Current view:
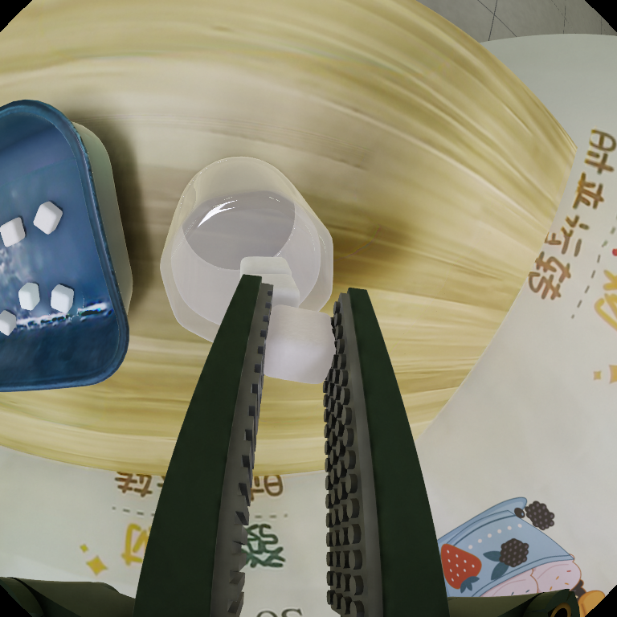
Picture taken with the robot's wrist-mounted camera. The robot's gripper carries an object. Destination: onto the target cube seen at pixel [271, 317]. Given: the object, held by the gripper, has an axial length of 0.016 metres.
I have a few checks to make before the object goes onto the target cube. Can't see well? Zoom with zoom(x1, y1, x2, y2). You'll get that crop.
zoom(210, 240, 360, 390)
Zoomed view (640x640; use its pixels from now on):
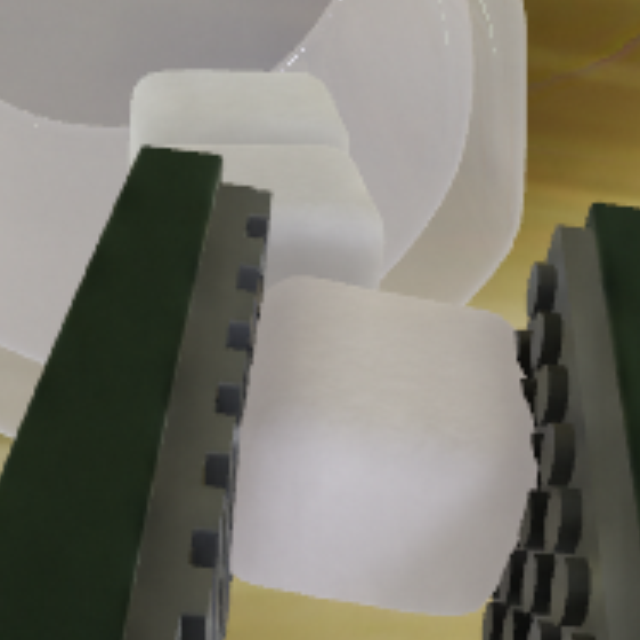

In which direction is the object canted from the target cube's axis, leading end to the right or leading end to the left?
Right

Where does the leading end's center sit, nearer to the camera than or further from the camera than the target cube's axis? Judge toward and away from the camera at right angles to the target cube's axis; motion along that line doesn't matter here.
Further

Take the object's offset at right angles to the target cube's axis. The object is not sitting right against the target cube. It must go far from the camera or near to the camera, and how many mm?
Near to the camera, by 1.6 mm.
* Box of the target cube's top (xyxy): [147, 230, 390, 427]
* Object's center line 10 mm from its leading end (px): (375, 465)

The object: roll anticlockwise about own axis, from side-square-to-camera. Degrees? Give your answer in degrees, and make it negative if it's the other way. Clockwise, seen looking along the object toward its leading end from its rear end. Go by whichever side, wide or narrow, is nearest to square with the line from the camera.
-11

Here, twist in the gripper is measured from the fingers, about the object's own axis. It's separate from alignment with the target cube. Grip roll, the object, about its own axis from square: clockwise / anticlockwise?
Clockwise
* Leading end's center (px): (377, 359)

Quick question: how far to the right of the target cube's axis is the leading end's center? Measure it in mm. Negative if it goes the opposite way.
6.3
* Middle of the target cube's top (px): (264, 331)

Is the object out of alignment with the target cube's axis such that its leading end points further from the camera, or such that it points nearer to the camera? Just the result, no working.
Further

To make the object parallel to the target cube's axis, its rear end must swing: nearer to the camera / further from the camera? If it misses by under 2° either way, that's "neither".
Further
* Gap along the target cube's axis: 4.7 mm

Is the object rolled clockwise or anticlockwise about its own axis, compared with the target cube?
Clockwise

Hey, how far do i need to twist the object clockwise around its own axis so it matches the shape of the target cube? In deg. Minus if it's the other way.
-5
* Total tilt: 15°
